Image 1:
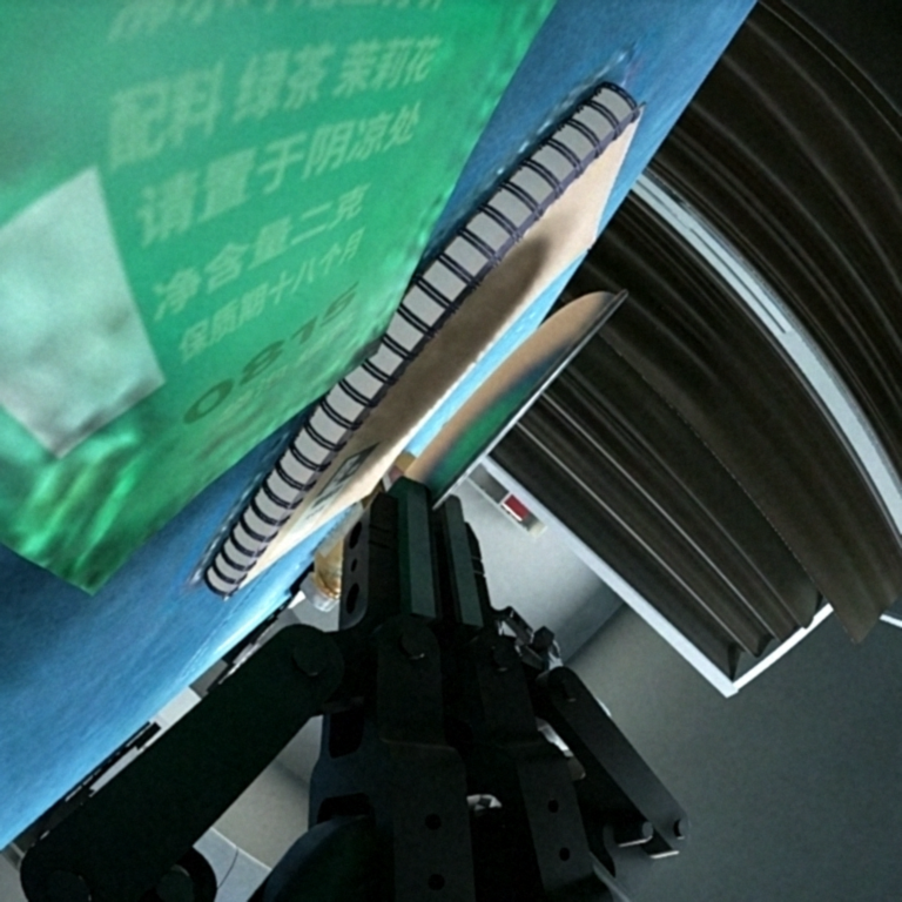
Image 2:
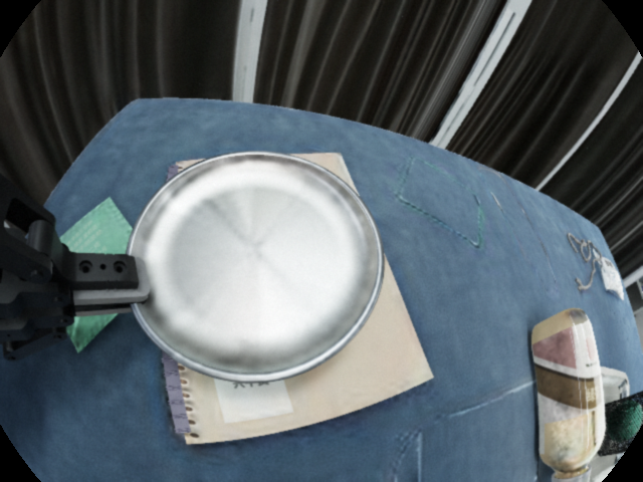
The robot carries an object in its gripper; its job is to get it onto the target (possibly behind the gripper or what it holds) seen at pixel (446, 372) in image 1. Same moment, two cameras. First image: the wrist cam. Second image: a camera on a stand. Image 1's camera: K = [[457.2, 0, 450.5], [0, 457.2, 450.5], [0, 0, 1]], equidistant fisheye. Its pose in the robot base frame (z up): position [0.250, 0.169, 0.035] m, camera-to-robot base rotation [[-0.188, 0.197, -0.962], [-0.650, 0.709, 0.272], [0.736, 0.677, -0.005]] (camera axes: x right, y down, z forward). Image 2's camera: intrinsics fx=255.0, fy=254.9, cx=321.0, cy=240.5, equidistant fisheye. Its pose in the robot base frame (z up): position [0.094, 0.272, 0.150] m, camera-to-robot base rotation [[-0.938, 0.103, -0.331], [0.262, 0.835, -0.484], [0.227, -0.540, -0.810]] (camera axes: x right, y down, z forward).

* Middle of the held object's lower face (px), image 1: (470, 416)
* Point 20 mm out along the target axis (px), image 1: (483, 405)
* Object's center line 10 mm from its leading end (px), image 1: (490, 435)
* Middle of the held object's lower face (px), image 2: (254, 249)
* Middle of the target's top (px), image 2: (275, 257)
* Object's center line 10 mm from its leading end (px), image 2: (253, 239)
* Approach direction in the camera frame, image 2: [-0.23, 0.54, 0.81]
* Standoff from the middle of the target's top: 19.4 mm
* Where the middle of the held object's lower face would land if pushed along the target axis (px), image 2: (254, 266)
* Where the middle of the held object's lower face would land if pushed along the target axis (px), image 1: (431, 381)
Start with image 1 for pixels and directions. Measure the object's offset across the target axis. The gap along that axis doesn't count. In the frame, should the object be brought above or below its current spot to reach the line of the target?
Above
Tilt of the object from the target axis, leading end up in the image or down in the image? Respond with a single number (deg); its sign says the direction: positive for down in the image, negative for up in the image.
+1
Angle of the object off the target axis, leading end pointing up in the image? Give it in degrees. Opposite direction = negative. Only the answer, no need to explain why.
-1
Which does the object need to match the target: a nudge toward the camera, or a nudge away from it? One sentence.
It needs a nudge away from the camera.
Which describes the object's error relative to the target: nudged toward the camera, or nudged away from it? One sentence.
It's nudged toward the camera.
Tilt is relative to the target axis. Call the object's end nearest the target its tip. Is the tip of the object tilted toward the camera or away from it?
away
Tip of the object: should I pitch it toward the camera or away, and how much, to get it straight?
Toward, 3°
